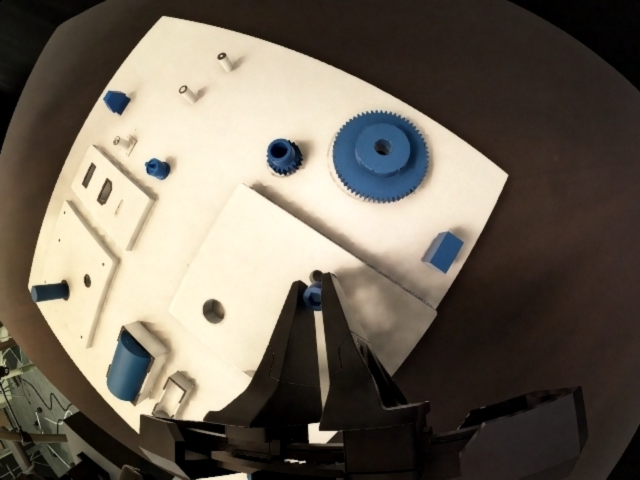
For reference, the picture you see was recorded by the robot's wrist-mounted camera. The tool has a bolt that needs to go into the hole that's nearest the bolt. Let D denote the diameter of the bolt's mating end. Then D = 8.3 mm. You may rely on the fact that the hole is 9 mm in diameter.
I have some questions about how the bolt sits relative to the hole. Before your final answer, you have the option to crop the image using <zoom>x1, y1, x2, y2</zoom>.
<zoom>280, 220, 380, 320</zoom>
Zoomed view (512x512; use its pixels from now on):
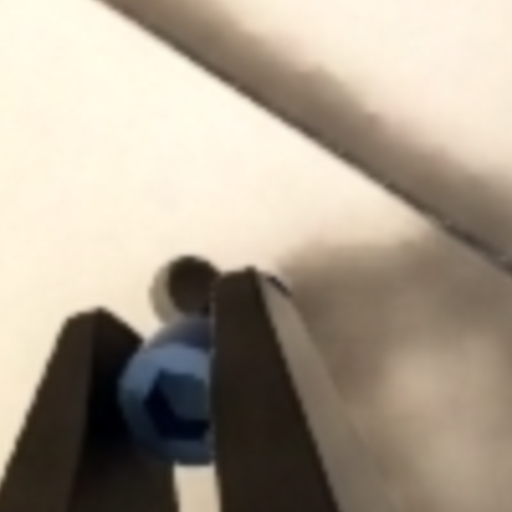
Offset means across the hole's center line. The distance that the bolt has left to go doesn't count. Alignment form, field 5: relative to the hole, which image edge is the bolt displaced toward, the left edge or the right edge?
Right edge
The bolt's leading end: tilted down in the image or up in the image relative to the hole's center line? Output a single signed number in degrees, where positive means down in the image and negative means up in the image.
-14
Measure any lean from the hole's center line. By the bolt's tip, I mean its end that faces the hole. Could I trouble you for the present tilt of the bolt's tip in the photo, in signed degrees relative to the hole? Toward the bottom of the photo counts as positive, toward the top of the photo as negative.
-14°
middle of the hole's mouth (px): [189, 295]
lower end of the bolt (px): [256, 303]
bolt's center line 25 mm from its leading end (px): [191, 393]
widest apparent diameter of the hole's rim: 78 px
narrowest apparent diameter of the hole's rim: 76 px
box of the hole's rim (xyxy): [150, 256, 228, 333]
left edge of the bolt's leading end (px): [220, 300]
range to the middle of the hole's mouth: 16.3 cm
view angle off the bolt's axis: 25°
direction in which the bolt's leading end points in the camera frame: [0.28, -0.21, 0.94]
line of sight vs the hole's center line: 9°
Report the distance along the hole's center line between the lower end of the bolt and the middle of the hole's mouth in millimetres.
Can't tell exactly from nearly end-on: about 0 to 8 mm. A side view would help.
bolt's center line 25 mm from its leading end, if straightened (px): [239, 332]
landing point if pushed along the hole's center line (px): [260, 298]
